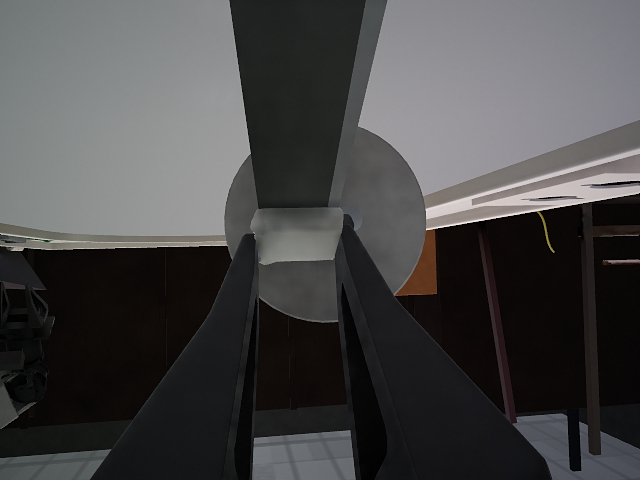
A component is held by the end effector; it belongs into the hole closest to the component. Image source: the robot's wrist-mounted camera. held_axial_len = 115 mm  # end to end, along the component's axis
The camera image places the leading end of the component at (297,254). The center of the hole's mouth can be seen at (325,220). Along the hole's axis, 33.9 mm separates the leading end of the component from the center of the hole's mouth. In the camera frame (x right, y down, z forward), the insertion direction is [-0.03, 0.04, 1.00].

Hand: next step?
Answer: Swing the component's back end 16 degrees toward the bottom of the picture, pivoting on its leading end. Shift the component 9 mm to the right and 12 mm toward the top of the picture. Then guide it straight in.
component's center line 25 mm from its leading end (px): (299,222)
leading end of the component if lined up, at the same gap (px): (330,211)
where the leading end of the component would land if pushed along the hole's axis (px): (298,255)
